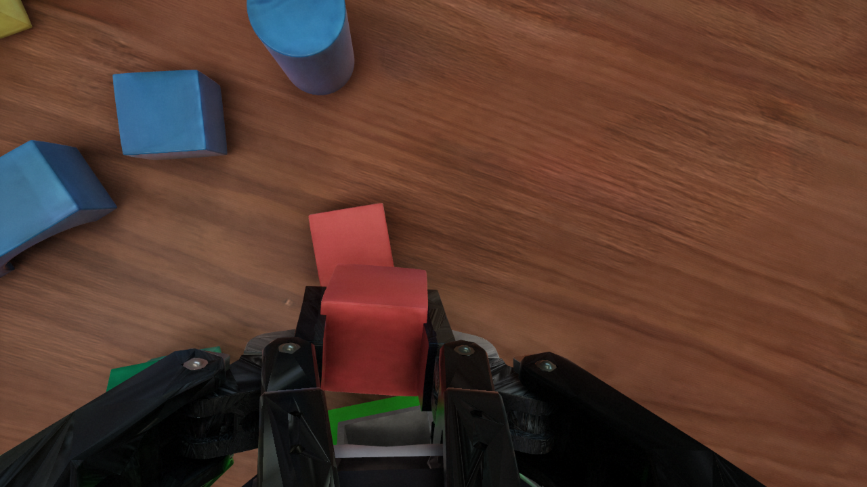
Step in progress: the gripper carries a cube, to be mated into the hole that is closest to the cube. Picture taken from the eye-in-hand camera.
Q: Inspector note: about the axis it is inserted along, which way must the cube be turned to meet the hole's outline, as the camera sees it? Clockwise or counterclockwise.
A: counterclockwise
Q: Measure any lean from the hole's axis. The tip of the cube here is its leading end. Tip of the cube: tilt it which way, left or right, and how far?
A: 13° to the right
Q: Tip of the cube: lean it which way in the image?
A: Right
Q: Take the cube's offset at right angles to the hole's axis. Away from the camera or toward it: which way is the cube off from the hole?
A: toward
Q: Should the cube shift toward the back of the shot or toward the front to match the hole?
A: Toward the back
